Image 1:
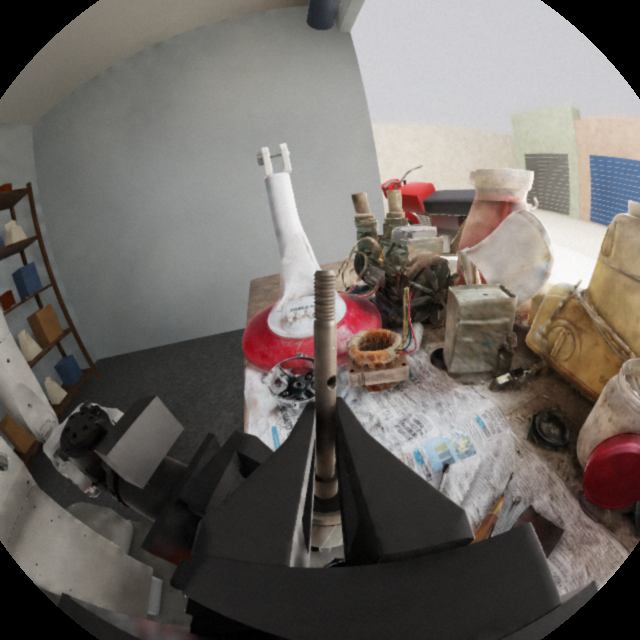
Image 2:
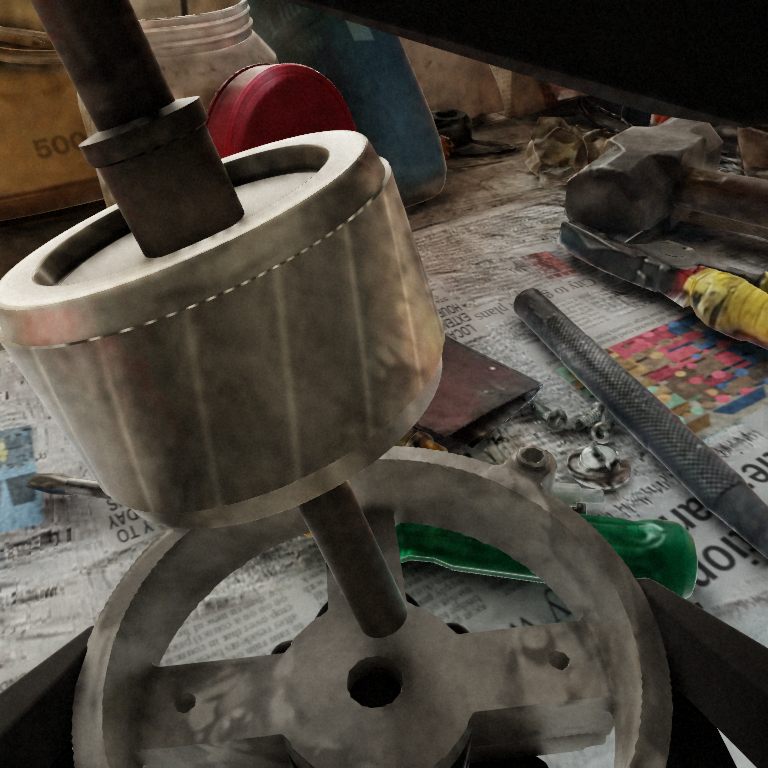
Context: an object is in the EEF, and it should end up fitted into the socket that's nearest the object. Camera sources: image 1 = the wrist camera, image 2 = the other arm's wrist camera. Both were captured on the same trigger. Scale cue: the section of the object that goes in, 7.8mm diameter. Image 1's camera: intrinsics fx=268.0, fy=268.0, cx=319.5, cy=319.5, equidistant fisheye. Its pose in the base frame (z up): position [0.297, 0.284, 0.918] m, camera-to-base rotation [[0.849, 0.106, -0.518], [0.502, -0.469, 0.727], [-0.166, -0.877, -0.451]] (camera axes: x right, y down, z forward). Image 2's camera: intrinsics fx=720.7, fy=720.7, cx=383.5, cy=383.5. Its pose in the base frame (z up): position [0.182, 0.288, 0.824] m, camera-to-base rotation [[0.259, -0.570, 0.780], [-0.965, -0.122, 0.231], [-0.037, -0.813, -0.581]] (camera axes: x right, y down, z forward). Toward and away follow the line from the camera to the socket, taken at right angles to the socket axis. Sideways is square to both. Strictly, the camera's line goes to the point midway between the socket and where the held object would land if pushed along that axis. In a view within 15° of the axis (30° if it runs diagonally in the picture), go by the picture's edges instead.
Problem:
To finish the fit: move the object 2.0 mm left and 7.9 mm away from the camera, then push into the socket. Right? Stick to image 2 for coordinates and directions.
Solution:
No. That move goes the wrong way. Swing the object's rear end 16.4° right and 5.7° towards the camera, pivoting on its leading end. Shift the object 2.0 mm left and 7.9 mm towards the camera. Then push it straight in.
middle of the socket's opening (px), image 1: (315, 546)
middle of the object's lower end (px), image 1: (325, 549)
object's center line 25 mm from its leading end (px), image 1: (325, 530)
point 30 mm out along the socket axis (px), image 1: (305, 534)
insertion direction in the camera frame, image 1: [0.17, 0.88, 0.45]
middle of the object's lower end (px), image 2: (383, 616)
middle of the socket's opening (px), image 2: (374, 681)
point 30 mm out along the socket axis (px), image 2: (364, 543)
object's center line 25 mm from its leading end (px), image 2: (325, 498)
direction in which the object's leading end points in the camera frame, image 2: [0.32, 0.81, 0.49]
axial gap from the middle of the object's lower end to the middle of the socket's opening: 4.5 mm
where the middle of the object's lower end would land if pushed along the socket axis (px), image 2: (384, 634)
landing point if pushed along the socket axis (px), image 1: (326, 550)
